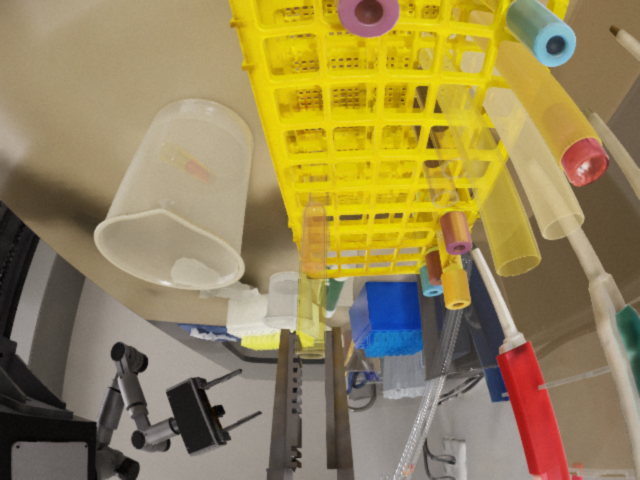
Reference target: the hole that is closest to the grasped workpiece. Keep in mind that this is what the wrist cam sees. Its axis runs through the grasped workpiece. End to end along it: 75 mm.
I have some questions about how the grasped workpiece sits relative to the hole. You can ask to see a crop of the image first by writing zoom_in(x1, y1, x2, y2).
zoom_in(210, 150, 350, 290)
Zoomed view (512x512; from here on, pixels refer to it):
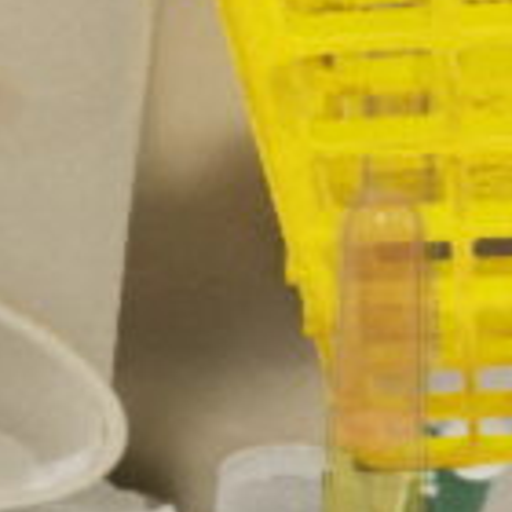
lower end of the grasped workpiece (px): [384, 193]
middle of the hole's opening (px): [385, 196]
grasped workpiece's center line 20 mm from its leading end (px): [380, 317]
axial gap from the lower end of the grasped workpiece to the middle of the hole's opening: 1.6 mm
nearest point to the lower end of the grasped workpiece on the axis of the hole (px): [385, 205]
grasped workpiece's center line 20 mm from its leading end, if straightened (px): [384, 319]
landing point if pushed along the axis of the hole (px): [385, 184]
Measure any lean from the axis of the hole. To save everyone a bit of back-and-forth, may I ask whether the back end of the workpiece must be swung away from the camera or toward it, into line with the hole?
Away
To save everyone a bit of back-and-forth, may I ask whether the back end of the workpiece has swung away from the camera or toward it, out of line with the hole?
Toward
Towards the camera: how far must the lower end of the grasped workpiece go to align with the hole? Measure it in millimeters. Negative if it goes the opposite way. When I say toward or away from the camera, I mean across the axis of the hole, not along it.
-2.7
